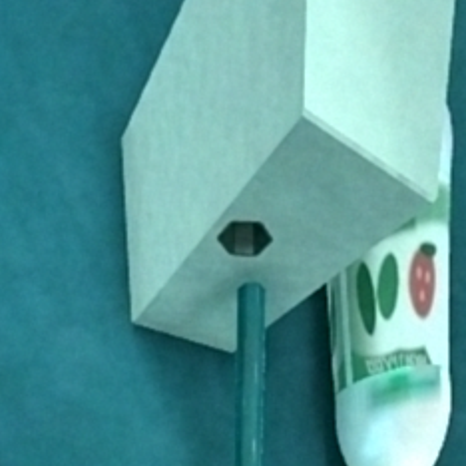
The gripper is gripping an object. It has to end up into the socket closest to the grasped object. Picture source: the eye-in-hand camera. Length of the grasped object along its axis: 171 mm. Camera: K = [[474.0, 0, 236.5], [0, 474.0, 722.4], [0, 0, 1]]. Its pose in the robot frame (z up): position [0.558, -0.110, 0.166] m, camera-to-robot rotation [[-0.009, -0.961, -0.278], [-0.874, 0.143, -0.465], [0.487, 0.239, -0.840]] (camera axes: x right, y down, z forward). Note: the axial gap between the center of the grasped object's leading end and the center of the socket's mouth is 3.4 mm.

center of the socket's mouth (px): (244, 239)
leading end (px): (251, 287)
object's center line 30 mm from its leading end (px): (248, 423)
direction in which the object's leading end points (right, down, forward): [0.02, -0.95, -0.31]
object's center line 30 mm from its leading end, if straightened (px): (251, 422)
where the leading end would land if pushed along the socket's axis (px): (251, 271)
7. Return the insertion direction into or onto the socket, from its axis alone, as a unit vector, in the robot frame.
[1.00, -0.01, 0.00]
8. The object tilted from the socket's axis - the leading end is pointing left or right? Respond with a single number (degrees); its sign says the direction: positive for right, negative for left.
1
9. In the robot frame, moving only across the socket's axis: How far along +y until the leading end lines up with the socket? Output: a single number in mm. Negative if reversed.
7.3
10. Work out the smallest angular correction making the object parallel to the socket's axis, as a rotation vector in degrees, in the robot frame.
[0, 2, 0]
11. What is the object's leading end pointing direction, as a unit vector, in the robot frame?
[1.00, -0.01, 0.04]
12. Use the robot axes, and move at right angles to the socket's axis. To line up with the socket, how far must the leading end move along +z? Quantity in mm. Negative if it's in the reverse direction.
9.2
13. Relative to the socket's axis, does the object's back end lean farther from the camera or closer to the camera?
farther
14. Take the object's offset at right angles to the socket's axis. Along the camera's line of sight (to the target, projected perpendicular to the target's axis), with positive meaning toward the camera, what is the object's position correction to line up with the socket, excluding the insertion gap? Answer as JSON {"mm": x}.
{"mm": 11.6}
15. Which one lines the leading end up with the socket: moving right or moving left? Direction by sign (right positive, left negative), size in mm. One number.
-1.7
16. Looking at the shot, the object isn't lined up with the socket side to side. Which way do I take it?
Left
